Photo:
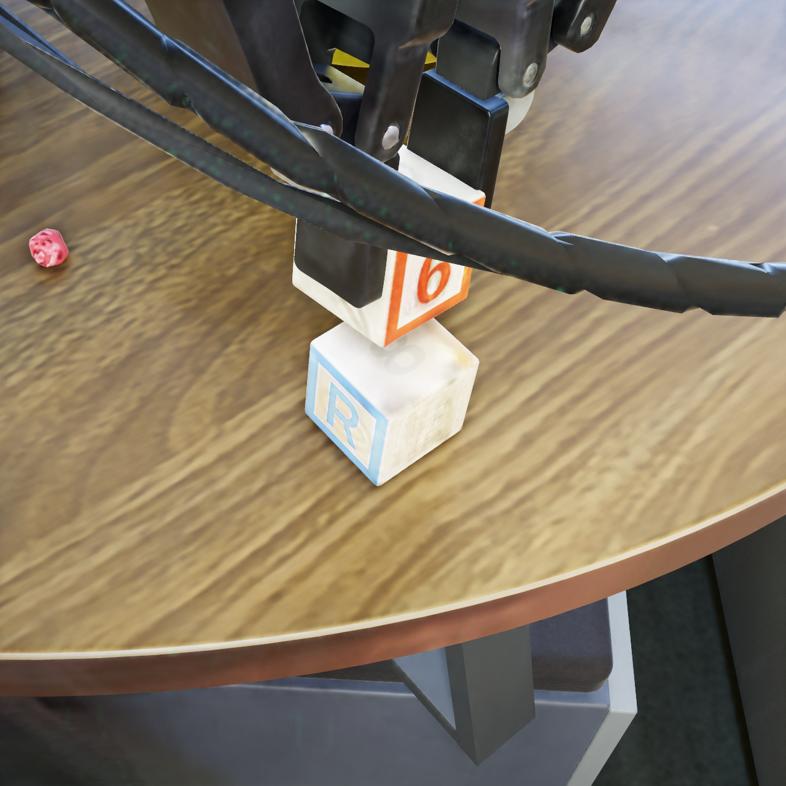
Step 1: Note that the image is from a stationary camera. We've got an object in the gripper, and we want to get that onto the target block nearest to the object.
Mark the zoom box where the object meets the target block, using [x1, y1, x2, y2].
[170, 90, 570, 490]
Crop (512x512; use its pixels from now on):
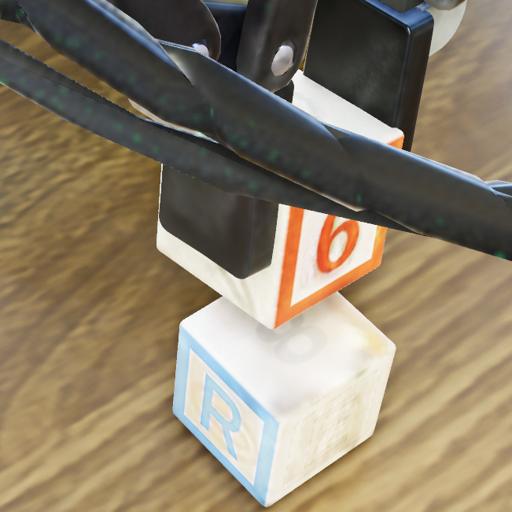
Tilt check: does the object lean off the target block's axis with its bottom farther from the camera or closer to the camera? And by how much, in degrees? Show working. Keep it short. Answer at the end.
If it were straight, the object would be seen about 41° from end-on
It's seen about 53° from end-on
Its top leans 53 - 41 = 12° farther from the camera, so its bottom points closer to the camera
So: Closer, 12°
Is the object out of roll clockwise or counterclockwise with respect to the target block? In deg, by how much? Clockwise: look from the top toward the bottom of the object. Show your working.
Across its bottom, its midline runs from (210, 218) to (329, 300)
Matched to the target block, that would run from (214, 217) to (326, 302)
So it's rolled about 4° counterclockwise
So: Counterclockwise, 4°
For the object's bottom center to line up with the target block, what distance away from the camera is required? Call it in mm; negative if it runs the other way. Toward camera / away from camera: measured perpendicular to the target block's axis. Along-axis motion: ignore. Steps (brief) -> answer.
Bottom at (268, 258), target block at (288, 332)
Gap along the axis ≈ 6.5 mm
Pushed straight on, it lands at (265, 281)
Its miss has a component of 47.8 px farther from the camera
Scale that way ≈ 4.2 px/mm
Offset = 47.8 / 4.2 = 11.4 mm
So: -11.4
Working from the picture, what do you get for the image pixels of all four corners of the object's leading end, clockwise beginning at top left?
(151, 248), (266, 190), (384, 268), (271, 334)
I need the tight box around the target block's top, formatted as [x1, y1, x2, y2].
[176, 248, 400, 424]
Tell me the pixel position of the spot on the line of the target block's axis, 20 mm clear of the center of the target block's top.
(299, 260)
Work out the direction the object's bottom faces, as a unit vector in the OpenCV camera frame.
[-0.11, 0.74, 0.67]
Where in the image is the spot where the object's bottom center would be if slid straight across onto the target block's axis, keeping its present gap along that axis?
(292, 310)
